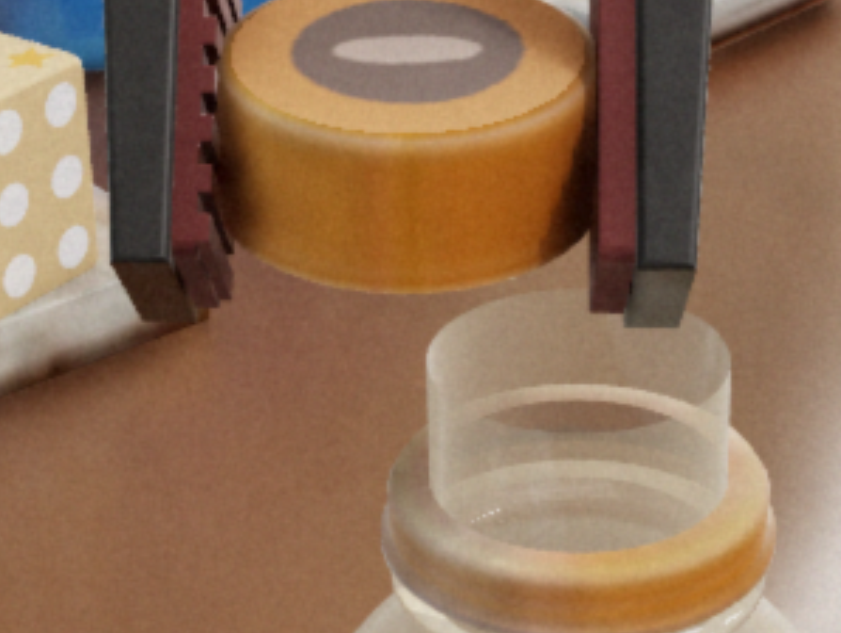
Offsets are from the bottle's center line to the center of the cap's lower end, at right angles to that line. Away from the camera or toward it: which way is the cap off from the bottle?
away
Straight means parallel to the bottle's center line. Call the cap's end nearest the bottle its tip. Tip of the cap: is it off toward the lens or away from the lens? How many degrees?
Away from the lens, 5°
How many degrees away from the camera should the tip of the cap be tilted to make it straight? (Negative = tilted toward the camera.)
-5°
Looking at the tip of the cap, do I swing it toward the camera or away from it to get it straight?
Toward
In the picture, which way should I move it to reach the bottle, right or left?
right
